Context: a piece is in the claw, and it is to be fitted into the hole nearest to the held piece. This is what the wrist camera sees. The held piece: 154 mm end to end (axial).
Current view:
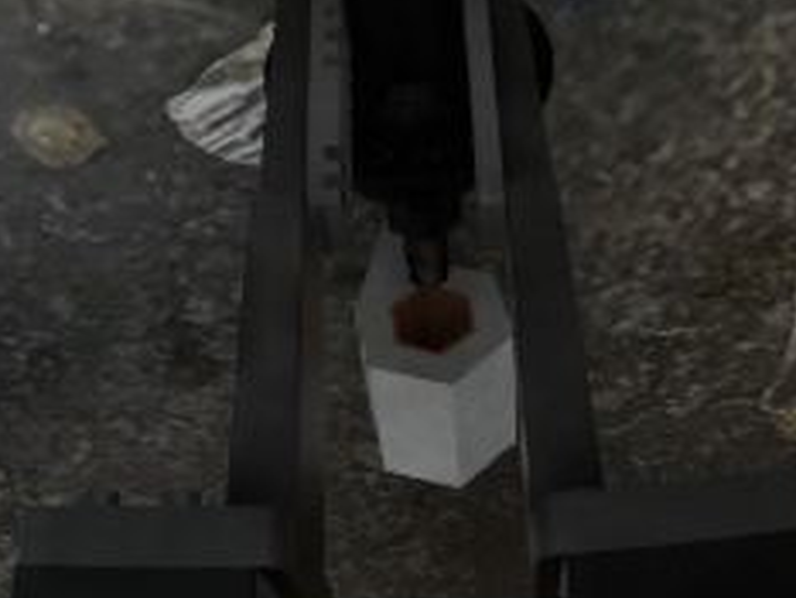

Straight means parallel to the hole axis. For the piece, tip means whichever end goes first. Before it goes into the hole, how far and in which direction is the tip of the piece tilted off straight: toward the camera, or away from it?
6° away from the camera
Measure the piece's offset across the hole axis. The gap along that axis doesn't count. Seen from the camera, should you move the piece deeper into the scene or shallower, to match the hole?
Shallower
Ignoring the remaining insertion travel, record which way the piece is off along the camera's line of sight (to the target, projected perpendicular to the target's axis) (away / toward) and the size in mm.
Away, 5.1 mm
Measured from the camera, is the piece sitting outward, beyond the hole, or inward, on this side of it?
Outward
